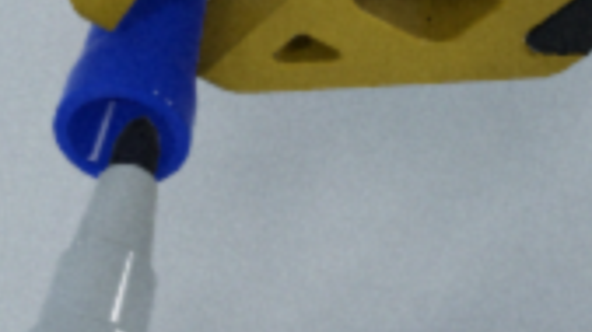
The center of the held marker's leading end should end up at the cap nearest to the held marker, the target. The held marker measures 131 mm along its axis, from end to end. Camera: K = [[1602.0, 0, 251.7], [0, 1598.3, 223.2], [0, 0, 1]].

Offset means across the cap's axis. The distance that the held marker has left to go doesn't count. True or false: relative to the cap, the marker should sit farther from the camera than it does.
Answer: True
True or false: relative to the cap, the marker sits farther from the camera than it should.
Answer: False
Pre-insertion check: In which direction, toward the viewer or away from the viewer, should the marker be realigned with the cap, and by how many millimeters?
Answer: Away from the viewer, 3.7 mm
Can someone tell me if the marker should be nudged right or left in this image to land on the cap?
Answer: It should be nudged left.
